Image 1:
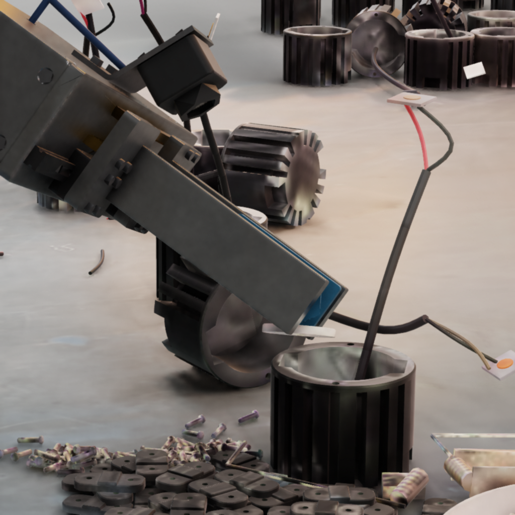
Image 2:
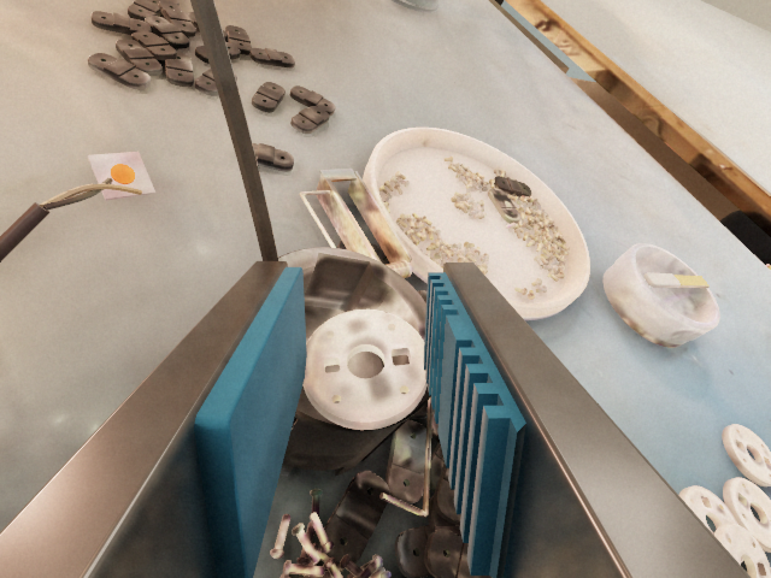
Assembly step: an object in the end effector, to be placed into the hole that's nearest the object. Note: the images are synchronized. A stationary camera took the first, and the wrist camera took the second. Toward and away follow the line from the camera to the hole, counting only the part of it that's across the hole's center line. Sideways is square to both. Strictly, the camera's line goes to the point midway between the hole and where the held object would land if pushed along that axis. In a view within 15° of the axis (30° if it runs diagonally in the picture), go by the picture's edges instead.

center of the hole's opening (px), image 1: [343, 363]
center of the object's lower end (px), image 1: [298, 334]
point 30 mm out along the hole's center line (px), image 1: [344, 280]
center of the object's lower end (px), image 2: [365, 367]
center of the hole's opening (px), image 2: [349, 326]
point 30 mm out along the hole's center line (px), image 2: [397, 243]
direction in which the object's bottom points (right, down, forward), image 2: [-0.03, 0.62, 0.79]
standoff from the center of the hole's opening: 9.4 mm
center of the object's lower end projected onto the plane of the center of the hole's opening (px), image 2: [351, 387]
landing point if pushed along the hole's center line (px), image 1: [298, 360]
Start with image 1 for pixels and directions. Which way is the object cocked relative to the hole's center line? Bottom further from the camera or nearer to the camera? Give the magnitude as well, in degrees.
20 degrees nearer
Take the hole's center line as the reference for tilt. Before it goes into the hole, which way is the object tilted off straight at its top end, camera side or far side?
Far side
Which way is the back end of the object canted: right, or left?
It's canted right.
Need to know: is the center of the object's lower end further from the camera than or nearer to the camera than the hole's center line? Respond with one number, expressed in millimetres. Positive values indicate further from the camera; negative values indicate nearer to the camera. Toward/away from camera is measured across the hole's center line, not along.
+2.4
